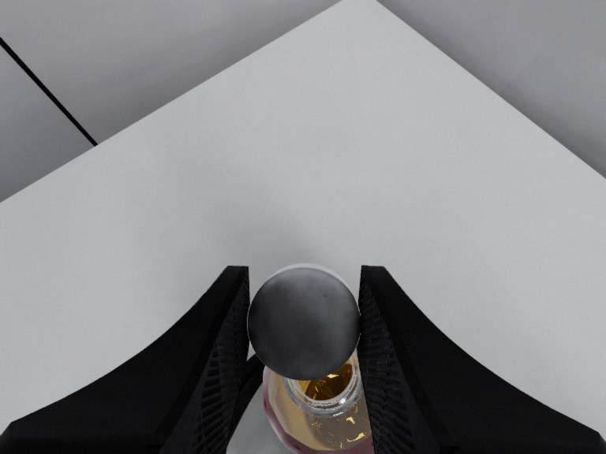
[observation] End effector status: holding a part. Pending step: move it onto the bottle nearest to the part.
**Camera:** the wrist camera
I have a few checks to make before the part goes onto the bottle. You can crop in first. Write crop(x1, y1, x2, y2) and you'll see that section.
crop(190, 204, 440, 454)
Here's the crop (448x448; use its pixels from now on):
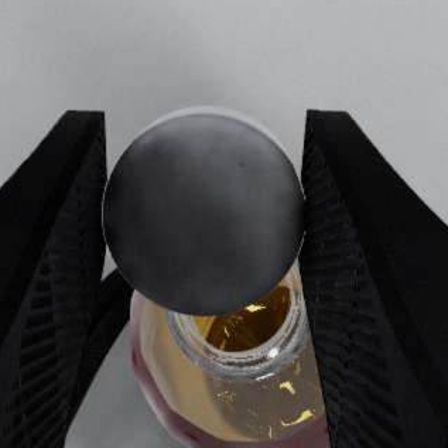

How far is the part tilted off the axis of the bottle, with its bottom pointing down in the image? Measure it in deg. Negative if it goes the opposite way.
-26

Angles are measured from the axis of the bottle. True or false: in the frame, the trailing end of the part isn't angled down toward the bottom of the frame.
False

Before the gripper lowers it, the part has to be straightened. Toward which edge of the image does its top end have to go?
Left

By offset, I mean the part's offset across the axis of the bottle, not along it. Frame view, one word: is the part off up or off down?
up
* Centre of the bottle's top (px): (233, 286)
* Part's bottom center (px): (206, 198)
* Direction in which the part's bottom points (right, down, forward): [0.04, -0.01, 1.00]

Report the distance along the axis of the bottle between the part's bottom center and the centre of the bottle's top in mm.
Unclear from nearly end-on: probably 21 to 37 mm. A side view would settle it.
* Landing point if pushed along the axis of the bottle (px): (221, 232)
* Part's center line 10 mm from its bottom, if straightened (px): (198, 182)
